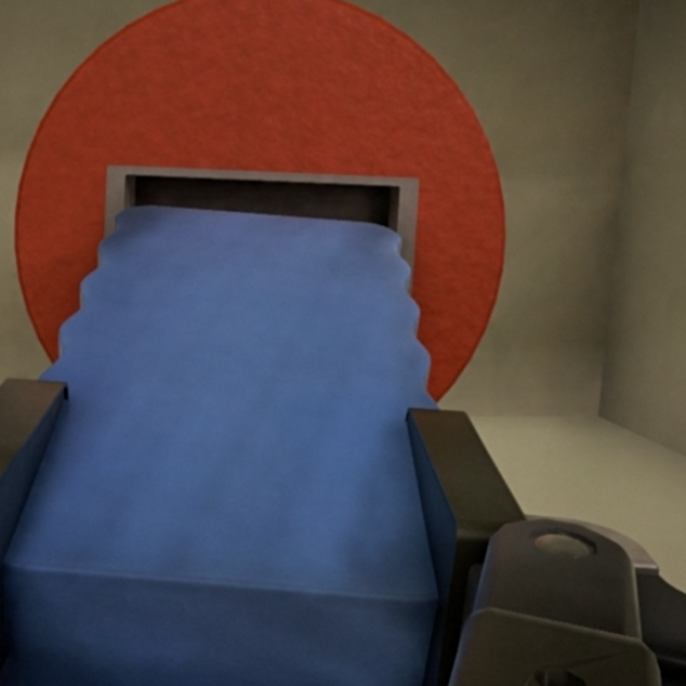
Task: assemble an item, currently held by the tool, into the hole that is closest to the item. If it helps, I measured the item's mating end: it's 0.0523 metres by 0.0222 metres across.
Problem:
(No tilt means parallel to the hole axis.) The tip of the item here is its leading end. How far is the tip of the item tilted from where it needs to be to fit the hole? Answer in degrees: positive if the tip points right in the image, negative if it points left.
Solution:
+2°

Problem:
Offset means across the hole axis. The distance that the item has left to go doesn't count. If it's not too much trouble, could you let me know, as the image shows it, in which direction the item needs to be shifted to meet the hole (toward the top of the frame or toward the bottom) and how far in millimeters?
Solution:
Toward the top of the frame, 4.1 mm

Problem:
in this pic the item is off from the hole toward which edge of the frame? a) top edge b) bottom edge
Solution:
b

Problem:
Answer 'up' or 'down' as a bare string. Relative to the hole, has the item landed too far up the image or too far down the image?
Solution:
down

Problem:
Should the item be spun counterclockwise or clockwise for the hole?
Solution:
Counterclockwise

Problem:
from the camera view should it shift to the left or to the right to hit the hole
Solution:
to the right

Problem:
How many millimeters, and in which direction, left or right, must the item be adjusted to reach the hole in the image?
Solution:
0.9 mm, right

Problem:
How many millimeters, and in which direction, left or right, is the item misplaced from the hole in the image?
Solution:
0.9 mm, left

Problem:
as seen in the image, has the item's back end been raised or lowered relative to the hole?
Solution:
it's been lowered.

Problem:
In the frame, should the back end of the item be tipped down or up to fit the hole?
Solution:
up
